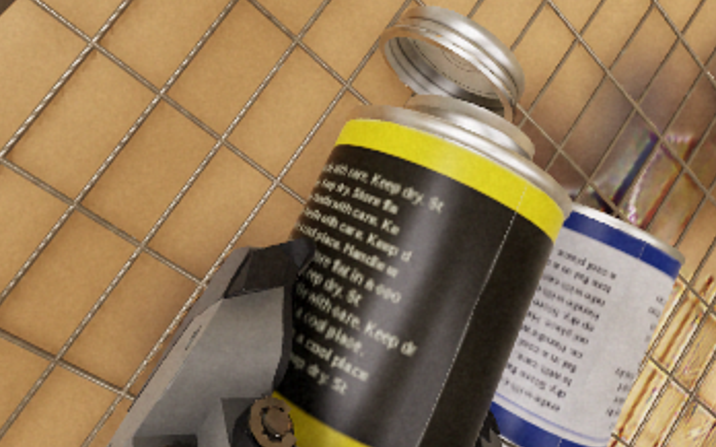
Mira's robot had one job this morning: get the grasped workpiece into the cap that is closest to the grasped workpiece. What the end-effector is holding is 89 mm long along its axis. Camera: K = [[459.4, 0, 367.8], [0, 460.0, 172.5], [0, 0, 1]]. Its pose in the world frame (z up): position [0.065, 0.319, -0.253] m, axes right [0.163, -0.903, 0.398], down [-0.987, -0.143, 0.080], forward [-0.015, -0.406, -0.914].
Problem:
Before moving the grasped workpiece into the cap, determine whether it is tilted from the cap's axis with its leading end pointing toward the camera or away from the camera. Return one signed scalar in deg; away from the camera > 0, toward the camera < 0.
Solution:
2

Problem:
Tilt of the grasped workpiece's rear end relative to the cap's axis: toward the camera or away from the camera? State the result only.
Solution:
toward

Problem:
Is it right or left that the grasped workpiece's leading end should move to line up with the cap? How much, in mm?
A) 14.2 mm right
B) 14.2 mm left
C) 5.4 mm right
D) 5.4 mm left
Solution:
B

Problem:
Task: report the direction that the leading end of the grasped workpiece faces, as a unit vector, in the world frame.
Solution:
[0.94, -0.33, -0.05]

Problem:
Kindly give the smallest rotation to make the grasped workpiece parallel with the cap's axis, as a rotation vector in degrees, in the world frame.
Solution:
[-2, -5, -7]

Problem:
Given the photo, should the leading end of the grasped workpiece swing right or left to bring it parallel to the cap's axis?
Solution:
right

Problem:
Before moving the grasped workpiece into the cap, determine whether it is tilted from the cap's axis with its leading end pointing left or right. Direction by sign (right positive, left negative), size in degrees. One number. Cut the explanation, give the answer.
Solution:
-9

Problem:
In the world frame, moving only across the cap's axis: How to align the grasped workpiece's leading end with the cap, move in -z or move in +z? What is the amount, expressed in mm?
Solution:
-z, 10.9 mm
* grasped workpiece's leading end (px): [468, 130]
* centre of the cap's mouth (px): [442, 84]
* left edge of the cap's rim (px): [384, 46]
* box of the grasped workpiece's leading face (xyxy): [406, 94, 535, 161]
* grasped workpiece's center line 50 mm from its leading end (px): [397, 286]
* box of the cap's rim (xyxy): [385, 36, 505, 125]
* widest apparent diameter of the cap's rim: 141 px
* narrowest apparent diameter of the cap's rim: 52 px
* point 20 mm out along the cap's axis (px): [407, 136]
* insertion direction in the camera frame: [0.56, -0.82, 0.12]
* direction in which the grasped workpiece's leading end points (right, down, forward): [0.43, -0.89, 0.16]
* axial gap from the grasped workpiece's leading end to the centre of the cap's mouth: 9.7 mm
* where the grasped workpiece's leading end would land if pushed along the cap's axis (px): [485, 104]
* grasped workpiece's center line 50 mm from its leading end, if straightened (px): [374, 272]
